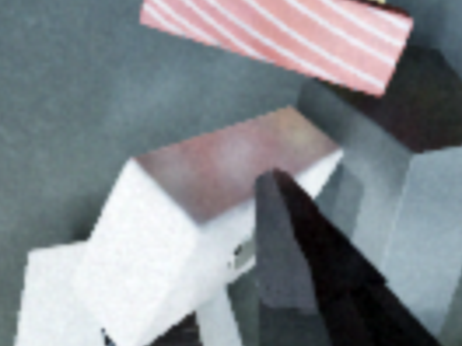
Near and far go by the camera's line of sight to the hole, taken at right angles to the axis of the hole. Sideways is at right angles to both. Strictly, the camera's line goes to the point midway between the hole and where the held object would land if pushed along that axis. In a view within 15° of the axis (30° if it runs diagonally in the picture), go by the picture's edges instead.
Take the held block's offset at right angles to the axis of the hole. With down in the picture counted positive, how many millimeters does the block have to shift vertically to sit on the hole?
15 mm
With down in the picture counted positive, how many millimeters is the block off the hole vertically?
-15 mm
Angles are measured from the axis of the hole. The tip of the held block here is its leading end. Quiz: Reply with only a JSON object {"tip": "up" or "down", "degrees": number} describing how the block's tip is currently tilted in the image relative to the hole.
{"tip": "up", "degrees": 11}
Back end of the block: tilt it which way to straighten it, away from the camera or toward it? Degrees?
Away from the camera, 25°
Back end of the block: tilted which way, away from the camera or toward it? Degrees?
Toward the camera, 25°
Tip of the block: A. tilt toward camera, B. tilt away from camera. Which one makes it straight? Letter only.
A
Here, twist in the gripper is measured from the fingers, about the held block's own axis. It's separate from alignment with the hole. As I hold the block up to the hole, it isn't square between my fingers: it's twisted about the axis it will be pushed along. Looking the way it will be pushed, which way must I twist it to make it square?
Clockwise
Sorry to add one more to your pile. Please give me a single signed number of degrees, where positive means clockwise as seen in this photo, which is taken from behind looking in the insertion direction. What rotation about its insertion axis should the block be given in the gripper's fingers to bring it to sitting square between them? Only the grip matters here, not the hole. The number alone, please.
19
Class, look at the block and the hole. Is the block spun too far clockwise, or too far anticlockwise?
clockwise
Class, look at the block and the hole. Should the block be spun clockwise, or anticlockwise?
anticlockwise
